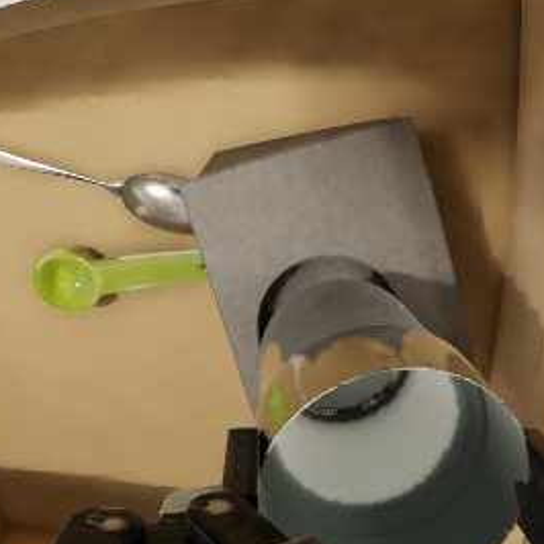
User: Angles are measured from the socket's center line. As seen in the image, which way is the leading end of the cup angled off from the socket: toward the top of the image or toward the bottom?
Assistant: top

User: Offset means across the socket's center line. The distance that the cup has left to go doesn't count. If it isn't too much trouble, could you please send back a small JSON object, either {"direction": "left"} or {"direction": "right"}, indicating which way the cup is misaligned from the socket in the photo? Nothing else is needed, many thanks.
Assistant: {"direction": "right"}

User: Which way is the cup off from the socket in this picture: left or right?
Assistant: right

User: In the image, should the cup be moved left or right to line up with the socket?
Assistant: Left

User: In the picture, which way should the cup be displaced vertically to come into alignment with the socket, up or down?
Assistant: Up

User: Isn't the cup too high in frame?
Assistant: No

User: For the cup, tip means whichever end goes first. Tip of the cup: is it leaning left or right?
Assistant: Left.
